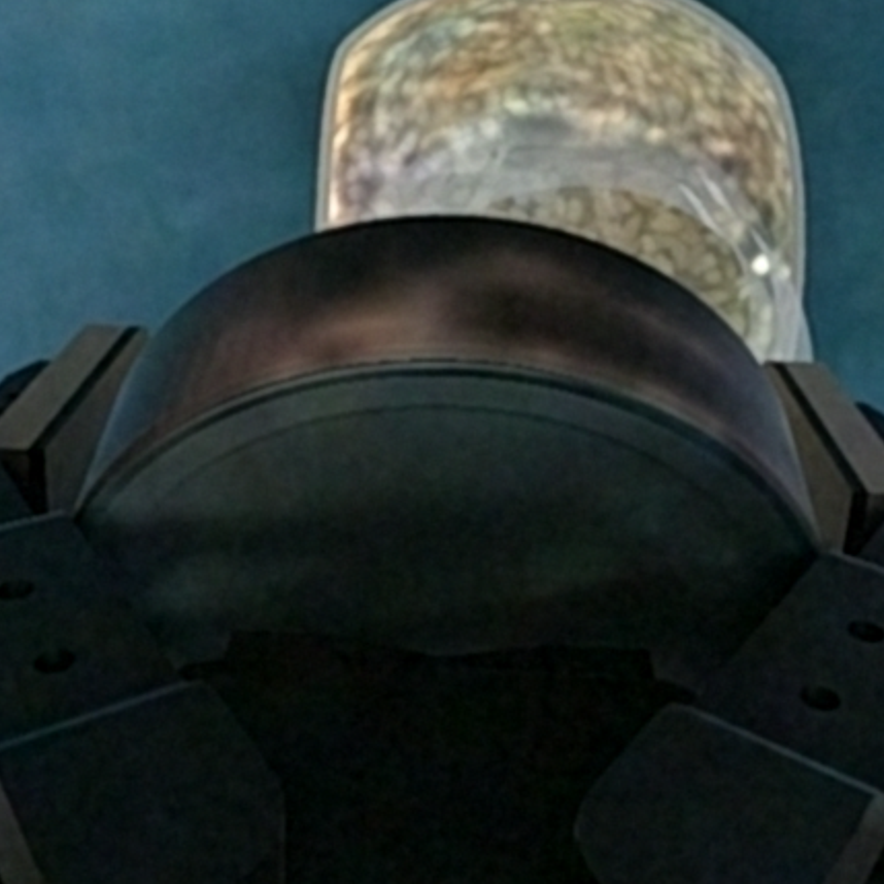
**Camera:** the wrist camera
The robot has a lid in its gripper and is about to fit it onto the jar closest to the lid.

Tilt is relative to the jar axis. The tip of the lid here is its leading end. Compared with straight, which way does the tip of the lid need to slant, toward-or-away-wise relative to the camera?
Away from the camera
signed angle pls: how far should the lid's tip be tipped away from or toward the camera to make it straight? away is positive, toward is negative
+14.3°
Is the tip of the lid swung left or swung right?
It's swung right.
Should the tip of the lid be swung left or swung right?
It should be swung left.
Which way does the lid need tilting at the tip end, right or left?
Left
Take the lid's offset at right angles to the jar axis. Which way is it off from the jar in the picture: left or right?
Left
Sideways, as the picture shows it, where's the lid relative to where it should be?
Too far left
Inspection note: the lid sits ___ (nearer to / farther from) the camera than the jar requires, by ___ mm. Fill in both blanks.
Nearer to, 7 mm
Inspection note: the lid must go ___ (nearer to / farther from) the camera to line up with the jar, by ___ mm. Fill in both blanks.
Farther from, 7 mm
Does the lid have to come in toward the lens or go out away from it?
out
